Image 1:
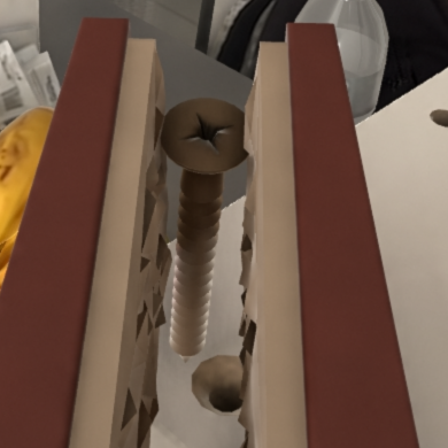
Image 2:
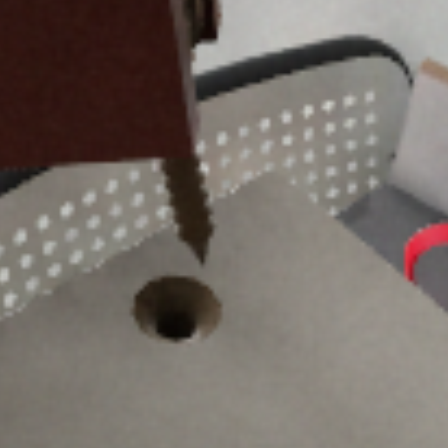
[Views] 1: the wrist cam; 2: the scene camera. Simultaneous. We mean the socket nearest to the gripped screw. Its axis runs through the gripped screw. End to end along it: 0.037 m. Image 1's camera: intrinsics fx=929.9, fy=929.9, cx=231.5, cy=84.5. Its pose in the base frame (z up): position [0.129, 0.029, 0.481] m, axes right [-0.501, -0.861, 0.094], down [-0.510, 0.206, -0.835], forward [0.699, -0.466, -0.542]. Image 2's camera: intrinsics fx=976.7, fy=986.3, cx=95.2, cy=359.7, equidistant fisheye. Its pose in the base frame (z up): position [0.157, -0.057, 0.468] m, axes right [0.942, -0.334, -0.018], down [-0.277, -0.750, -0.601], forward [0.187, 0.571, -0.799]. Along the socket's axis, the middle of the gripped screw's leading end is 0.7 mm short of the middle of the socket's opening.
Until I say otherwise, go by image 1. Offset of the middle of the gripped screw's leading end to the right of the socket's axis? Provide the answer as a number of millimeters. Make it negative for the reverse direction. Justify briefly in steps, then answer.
Bottom at (185, 363), socket at (228, 384)
Gap along the axis ≈ 0.7 mm
Pushed straight in, it lands at (184, 367)
Its miss has a component of 45.1 px to the left
Scale that way ≈ 9.68 px/mm
Offset = 45.1 / 9.68 = 4.7 mm
=> -4.7
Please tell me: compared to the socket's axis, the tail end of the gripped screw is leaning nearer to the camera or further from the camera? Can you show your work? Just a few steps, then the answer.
If it were straight, the gripped screw would be seen about 40° from end-on
It's seen about 27° from end-on
Its tail end leans 40 - 27 = 13° nearer to the camera, so its bottom points further from the camera
=> nearer
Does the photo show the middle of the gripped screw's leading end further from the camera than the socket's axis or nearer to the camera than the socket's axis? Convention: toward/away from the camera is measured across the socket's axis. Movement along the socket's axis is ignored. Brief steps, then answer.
Image 1: bottom at (185, 363), socket at (228, 384)
Image 2: bottom at (204, 267), socket at (176, 309)
Let g be the gap along the axis, d the offset away from image 1's camera, and s the offset to the right in image 1
s ≈ -4.7 mm
In image 1 it looks 1.4 mm out along the axis: 0.64 g + 0.77 d + 0.03 s = 1.4
In image 2 it looks 2.1 mm across the axis (right is positive): 0.99 d - 0.15 s = 2.1
Solving: g = 0.7 mm, d = 1.4 mm
=> further
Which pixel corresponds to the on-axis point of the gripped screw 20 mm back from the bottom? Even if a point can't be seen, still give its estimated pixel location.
(195, 255)
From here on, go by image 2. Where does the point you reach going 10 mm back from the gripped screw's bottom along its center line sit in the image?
(184, 181)
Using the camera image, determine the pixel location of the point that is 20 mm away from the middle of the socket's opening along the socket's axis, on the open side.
(189, 126)
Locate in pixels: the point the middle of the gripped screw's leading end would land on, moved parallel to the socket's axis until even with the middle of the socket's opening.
(203, 272)
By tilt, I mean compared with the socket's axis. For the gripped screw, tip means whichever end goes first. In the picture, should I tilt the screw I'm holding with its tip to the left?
Yes
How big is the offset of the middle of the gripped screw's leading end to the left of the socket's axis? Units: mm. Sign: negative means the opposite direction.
-2.0
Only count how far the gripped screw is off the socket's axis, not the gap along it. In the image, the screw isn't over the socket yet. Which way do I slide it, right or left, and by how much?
Left, 2.0 mm
